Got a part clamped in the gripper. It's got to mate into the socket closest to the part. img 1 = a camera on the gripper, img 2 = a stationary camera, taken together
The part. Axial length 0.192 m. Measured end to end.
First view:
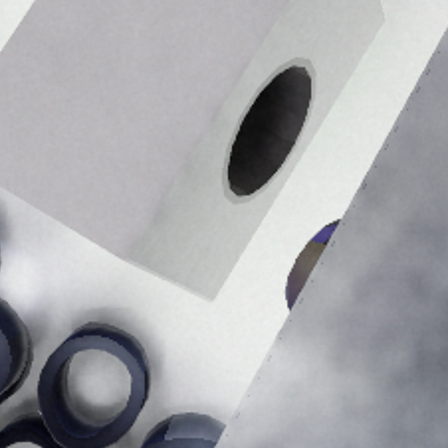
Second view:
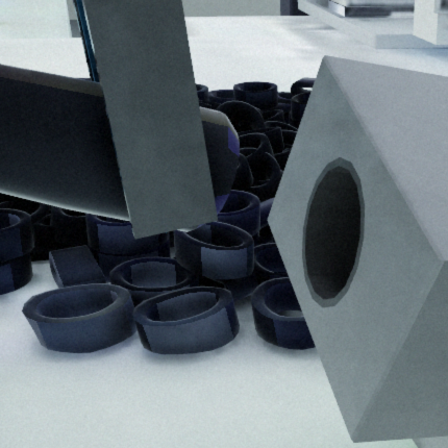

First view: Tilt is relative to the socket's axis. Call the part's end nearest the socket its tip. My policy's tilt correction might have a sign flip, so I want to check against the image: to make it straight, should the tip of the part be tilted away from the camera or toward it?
The tip should be tilted toward the camera.

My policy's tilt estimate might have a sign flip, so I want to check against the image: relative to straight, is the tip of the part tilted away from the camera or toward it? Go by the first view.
The tip is tilted away from the camera.

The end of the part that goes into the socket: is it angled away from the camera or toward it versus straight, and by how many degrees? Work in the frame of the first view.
Away from the camera, 7°

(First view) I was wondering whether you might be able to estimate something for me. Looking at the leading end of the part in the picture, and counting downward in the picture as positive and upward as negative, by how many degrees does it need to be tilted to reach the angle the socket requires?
+2°

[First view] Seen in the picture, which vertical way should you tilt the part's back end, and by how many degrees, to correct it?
Up, 2°

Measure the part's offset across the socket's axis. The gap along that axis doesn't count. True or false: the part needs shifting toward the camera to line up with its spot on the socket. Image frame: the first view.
False

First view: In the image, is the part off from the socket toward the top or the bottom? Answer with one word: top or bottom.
bottom

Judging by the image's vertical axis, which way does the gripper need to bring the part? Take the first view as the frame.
Up
